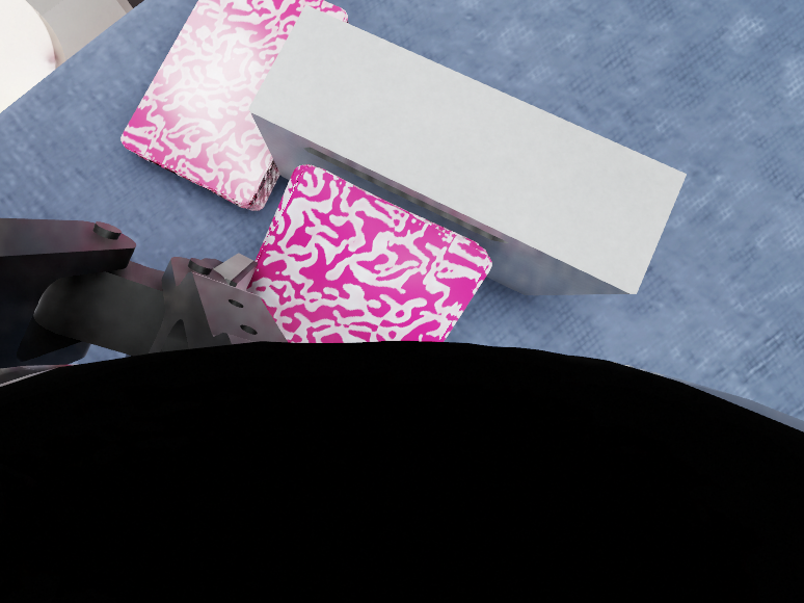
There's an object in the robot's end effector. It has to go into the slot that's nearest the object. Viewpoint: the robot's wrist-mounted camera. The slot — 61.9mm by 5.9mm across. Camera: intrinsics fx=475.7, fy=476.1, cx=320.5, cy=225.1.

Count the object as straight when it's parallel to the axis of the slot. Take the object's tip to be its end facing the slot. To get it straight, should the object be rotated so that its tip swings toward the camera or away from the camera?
Away from the camera
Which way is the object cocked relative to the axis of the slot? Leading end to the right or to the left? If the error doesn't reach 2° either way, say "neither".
neither
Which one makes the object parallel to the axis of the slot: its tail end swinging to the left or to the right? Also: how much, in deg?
1° right
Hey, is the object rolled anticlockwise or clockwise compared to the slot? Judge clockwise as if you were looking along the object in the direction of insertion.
clockwise
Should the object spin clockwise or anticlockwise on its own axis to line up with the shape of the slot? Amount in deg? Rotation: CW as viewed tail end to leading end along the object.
7° anticlockwise
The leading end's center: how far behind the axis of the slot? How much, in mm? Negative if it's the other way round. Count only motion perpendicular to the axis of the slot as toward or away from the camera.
+0.5
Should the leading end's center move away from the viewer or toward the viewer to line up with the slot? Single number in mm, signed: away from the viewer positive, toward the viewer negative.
-0.5
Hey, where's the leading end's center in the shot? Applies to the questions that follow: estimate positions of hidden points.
[398, 204]
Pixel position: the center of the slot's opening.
[402, 194]
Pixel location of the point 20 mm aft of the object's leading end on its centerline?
[366, 265]
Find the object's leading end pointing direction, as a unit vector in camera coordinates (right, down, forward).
[0.42, -0.87, -0.25]
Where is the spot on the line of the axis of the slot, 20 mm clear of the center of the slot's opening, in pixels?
[370, 258]
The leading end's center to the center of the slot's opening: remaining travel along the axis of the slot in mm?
2.9 mm
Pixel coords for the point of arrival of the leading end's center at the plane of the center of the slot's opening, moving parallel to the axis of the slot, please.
[403, 195]
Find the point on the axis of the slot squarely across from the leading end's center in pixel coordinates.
[397, 203]
